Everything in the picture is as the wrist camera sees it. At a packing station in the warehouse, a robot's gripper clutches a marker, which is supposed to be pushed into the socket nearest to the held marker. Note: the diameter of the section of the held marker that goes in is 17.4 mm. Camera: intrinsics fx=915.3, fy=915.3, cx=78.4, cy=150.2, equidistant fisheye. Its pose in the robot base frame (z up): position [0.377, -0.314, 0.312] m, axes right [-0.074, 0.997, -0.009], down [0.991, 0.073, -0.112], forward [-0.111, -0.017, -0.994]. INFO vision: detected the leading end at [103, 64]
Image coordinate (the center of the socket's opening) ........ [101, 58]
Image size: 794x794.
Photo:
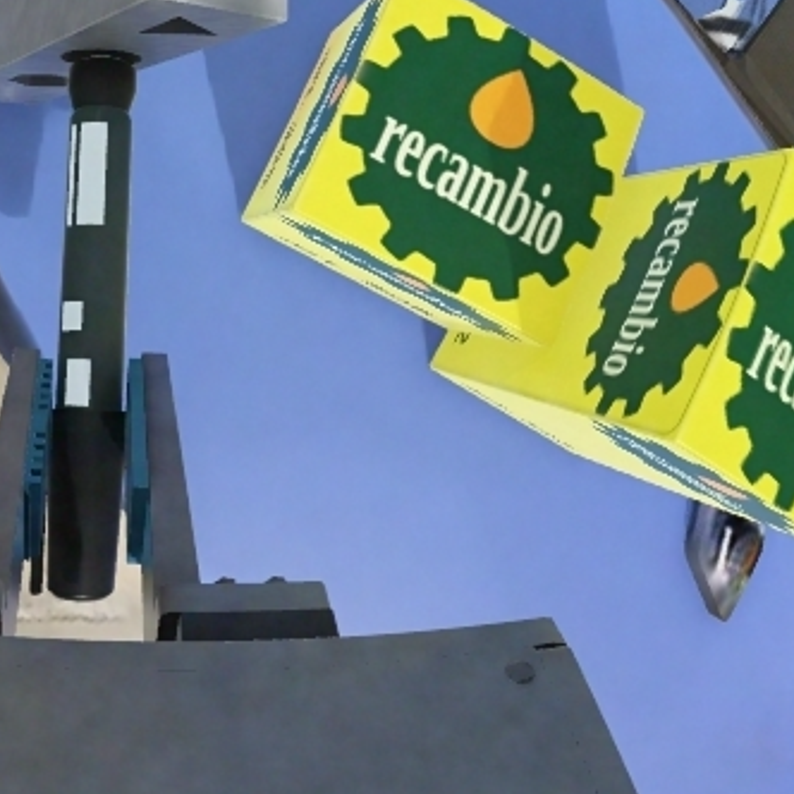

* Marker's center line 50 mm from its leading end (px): [95, 256]
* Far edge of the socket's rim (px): [100, 66]
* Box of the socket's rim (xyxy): [59, 49, 141, 66]
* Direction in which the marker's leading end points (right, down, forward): [0.04, -0.96, 0.28]
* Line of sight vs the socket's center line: 78°
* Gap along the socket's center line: 1.5 mm
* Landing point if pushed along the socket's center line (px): [103, 58]
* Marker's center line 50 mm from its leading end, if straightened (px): [96, 259]

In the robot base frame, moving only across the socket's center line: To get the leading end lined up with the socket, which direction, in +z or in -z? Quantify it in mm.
Hard to tell from this view: probably between 1.0 mm -z and 11.0 mm +z. A closer look or another angle would help.

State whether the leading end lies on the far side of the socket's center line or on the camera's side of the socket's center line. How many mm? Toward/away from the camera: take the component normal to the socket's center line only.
Unclear from this view: probably between 7.0 mm to the camera's side and 6.0 mm to the far side. A closer look or another angle would help.

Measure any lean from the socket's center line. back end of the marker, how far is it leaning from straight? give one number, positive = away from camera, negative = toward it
-10°

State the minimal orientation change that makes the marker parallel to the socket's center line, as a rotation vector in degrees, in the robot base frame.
[0, 10, 0]

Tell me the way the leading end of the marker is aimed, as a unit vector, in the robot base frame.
[-0.99, -0.03, -0.17]

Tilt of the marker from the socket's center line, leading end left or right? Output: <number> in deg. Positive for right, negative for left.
0

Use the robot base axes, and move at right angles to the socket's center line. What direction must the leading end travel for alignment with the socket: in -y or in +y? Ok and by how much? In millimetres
-y, 0.6 mm
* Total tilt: 10°
